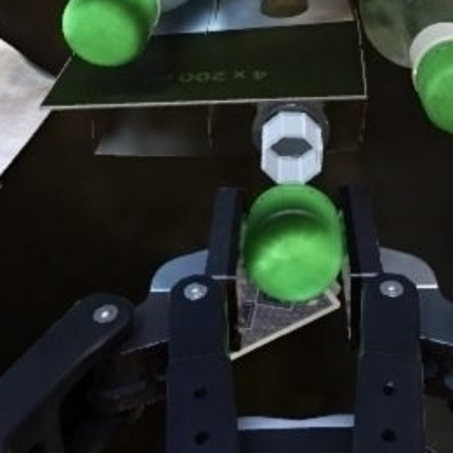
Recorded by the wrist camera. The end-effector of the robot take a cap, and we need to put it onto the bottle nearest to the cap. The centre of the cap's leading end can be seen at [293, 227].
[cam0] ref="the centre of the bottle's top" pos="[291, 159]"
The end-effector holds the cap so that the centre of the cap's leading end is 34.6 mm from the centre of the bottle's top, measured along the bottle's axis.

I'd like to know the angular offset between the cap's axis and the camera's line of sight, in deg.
24°
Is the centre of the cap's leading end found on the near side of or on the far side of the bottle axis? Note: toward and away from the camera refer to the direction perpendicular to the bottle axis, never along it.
near side
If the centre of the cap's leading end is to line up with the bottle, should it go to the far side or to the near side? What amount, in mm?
far side, 2 mm
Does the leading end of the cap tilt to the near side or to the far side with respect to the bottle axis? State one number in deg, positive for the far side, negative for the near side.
15
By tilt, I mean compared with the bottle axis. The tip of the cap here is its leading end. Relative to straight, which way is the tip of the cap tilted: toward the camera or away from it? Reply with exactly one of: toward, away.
away
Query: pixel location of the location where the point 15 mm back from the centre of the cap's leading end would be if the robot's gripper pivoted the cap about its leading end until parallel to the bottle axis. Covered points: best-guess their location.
[294, 267]
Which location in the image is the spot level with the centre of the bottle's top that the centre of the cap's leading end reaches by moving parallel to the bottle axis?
[291, 154]
